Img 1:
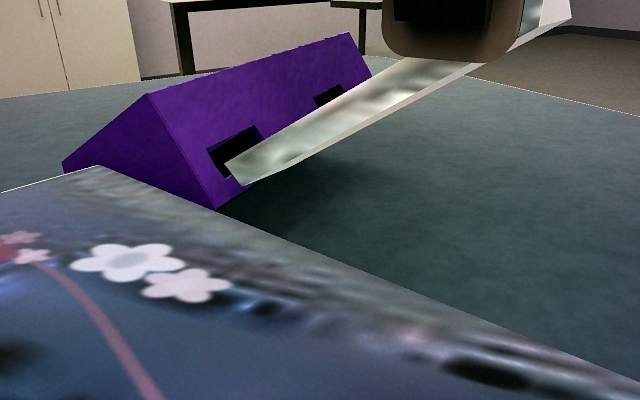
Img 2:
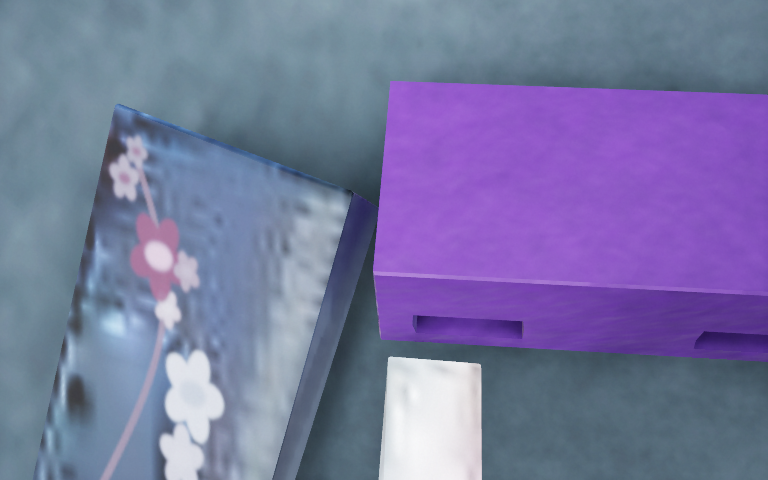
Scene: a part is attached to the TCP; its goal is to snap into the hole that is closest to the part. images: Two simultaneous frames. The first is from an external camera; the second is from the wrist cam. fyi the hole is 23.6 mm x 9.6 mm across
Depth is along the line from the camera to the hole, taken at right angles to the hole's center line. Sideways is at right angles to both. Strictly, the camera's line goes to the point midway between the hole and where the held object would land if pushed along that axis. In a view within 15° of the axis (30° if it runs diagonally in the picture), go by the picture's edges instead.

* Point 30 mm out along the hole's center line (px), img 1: (321, 104)
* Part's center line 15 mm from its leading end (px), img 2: (431, 434)
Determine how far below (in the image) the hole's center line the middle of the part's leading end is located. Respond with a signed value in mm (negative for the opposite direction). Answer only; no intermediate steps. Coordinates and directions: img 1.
5.7
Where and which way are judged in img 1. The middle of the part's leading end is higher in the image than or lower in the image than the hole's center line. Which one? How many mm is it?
5.7 mm lower
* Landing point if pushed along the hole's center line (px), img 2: (435, 335)
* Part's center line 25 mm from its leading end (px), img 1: (325, 128)
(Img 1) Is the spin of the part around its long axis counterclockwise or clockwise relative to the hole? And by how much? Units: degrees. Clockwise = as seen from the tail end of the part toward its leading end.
7.1° clockwise
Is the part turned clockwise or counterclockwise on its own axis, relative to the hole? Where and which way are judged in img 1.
Clockwise
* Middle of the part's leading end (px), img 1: (254, 167)
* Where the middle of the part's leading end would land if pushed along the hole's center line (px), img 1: (237, 177)
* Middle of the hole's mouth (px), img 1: (240, 150)
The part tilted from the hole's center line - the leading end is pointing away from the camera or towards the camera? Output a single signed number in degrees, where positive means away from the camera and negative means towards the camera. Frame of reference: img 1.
-0.6
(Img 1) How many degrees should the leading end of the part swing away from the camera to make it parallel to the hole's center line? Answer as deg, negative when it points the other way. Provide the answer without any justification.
0.6
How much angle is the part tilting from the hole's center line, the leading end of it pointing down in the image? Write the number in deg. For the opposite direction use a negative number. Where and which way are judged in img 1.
0.5
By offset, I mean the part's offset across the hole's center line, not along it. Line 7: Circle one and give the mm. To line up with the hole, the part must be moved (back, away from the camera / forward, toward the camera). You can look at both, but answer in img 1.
Back, away from the camera, 6.7 mm
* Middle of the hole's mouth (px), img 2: (468, 327)
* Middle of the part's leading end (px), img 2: (434, 365)
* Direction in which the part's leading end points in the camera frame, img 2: [0.07, -0.87, 0.48]
